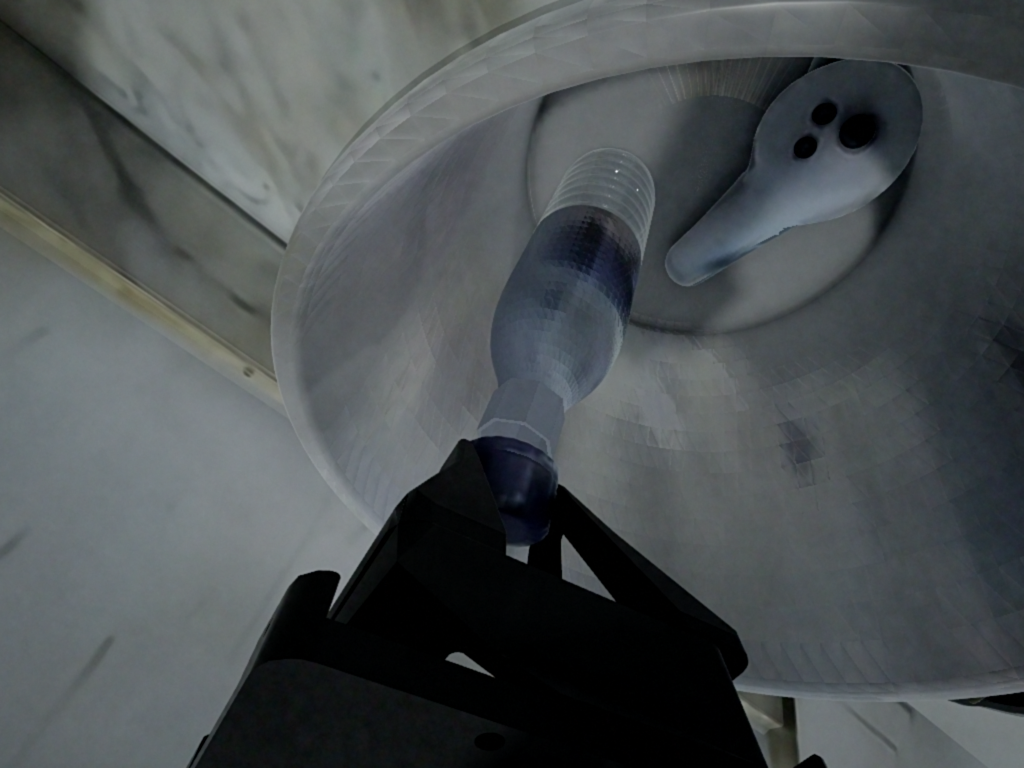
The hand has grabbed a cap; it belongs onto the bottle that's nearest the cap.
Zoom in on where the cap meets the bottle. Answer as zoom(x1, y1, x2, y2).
zoom(410, 380, 610, 580)
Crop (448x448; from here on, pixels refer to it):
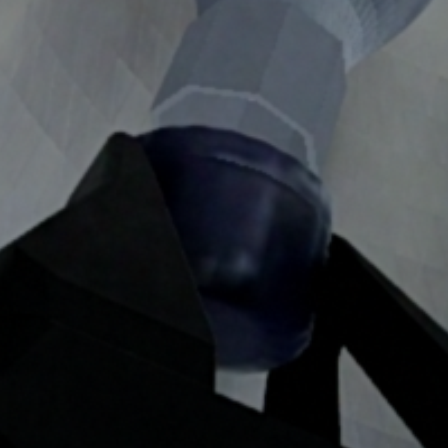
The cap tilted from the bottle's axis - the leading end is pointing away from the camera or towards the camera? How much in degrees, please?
4 degrees towards
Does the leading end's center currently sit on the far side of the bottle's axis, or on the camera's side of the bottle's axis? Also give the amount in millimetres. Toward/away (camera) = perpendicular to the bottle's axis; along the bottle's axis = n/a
5.5 mm to the camera's side
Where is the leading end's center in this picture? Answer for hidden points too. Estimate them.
(224, 182)
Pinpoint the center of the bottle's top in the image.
(234, 146)
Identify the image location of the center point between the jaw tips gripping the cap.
(210, 215)
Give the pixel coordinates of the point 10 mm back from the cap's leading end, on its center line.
(209, 239)
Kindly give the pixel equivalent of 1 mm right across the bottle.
6.2
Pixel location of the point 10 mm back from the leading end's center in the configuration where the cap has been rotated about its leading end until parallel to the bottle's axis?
(204, 235)
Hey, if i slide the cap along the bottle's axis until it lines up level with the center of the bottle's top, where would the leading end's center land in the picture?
(244, 128)
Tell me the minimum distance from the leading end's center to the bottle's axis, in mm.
5.5
